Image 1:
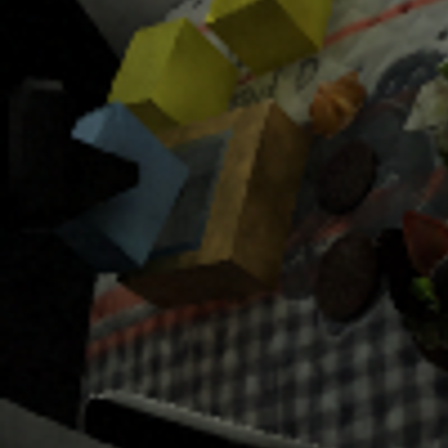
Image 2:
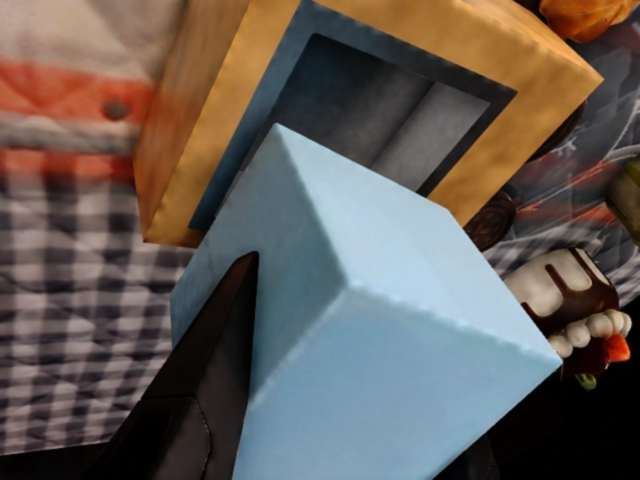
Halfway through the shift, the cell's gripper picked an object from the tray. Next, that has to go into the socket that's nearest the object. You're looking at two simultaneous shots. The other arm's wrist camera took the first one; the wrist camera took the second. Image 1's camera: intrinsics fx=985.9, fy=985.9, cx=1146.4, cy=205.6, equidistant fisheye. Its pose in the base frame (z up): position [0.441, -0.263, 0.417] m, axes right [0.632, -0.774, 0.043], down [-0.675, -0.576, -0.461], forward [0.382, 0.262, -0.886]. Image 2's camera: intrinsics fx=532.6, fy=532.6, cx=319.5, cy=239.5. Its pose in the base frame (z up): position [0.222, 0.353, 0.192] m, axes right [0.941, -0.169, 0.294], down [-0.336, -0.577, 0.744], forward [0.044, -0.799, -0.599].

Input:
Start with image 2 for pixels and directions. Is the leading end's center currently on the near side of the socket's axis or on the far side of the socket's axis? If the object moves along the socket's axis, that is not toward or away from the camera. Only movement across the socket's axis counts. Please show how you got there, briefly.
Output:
Image 2: leading end at (310, 250), socket at (351, 160)
Image 1: leading end at (144, 224), socket at (178, 196)
Let g be the gap along the axis, d the offset away from image 2's camera, and s the offset to the right in image 2
s ≈ -21.5 mm
In image 2 it looks 18.0 mm out along the axis: 0.73 g + 0.68 d + 0.06 s = 18.0
In image 1 it looks 9.7 mm out along the axis: 0.85 g - 0.51 d - 0.13 s = 9.7
Solving: g = 15.3 mm, d = 11.9 mm
So: far side

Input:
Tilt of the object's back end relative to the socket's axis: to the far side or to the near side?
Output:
near side

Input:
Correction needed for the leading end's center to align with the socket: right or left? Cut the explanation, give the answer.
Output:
right

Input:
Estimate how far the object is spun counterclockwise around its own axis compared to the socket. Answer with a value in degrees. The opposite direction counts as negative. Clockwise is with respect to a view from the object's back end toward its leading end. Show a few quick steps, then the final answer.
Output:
Across its leading end, its midline runs from (258, 321) to (370, 168)
Matched to the socket, that would run from (269, 323) to (359, 163)
So it's rolled about 7° clockwise
So: -7
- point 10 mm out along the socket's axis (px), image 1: (167, 187)
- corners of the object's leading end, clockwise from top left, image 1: (146, 185), (190, 170), (144, 267), (102, 276)
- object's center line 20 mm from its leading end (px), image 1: (120, 202)
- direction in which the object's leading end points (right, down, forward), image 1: [0.14, 0.58, 0.80]
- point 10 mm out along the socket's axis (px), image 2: (363, 183)
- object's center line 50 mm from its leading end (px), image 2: (362, 387)
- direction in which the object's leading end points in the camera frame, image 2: [-0.25, -0.59, 0.77]
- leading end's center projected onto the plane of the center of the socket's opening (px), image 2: (296, 213)
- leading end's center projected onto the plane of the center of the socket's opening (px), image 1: (162, 236)
